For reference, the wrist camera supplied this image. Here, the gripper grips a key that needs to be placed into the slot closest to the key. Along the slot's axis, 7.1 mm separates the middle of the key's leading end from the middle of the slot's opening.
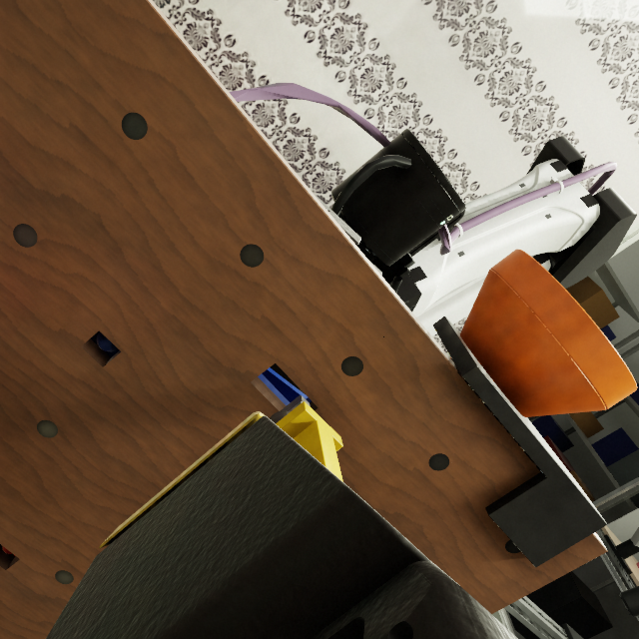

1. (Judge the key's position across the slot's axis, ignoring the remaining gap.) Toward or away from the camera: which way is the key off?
Away from the camera
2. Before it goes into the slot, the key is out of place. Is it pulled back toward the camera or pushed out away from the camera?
Pushed out
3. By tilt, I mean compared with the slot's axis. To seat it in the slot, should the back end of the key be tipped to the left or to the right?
left
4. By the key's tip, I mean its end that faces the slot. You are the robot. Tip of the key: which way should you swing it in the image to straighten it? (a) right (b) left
a
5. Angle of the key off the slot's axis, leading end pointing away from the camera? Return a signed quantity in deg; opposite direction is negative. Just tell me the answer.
+1.9
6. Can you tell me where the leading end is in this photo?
[282, 417]
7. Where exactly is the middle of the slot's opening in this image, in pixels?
[284, 395]
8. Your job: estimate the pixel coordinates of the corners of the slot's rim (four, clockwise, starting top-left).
[251, 382], [275, 363], [317, 407], [293, 425]
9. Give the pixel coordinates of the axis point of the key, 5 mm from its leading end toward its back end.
[283, 427]
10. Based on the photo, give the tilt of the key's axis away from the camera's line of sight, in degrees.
31.0°
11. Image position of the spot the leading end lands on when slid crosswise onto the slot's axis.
[282, 408]
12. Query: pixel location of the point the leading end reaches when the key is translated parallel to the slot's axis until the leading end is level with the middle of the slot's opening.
[284, 403]
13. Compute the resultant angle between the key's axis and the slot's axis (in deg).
7.4°
